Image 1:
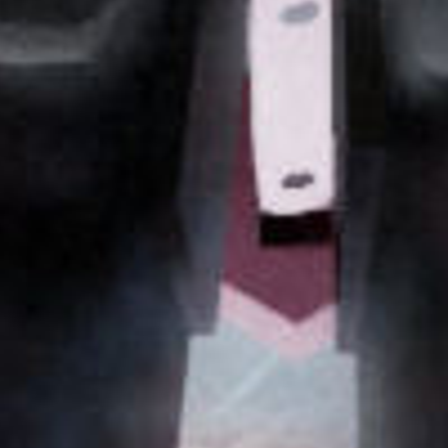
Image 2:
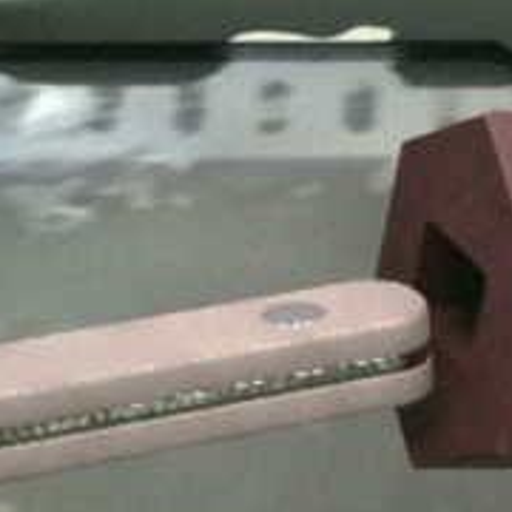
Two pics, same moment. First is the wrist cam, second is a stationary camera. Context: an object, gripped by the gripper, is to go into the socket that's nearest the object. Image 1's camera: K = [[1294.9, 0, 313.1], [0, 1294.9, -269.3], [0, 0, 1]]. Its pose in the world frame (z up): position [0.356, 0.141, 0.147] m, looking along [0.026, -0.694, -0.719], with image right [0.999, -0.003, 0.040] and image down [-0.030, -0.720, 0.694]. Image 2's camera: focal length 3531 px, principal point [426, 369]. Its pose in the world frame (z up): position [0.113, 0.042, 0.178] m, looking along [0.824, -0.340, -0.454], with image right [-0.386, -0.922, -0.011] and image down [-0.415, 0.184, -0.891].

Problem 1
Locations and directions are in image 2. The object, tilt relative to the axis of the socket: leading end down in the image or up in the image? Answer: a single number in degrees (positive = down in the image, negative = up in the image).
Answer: -11
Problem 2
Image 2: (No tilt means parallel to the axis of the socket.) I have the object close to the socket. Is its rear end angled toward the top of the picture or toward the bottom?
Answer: Bottom
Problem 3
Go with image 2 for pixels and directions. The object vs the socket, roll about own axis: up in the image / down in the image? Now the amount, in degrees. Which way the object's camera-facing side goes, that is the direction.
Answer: up, 7°
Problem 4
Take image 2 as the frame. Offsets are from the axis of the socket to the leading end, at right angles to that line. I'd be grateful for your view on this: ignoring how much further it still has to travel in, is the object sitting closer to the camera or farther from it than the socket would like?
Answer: farther
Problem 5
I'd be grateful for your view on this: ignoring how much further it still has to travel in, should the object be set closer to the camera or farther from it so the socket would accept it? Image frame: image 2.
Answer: closer
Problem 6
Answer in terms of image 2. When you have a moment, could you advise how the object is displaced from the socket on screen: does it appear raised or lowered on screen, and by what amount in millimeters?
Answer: Lowered, 3 mm
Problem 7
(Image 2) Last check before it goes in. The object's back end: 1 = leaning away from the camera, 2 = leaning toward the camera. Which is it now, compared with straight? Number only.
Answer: 1
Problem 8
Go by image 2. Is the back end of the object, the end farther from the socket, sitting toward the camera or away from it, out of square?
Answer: Away from it
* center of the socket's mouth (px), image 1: [294, 217]
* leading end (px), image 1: [293, 191]
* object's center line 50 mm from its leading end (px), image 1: [294, 18]
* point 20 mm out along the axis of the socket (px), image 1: [293, 184]
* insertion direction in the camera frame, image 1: [-0.01, 0.56, 0.83]
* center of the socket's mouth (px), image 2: [446, 293]
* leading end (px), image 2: [425, 334]
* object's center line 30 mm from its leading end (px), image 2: [78, 396]
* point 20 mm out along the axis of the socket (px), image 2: [223, 288]
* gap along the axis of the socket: 1 mm
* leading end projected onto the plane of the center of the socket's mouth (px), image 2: [438, 334]
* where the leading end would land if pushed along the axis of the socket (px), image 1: [293, 193]
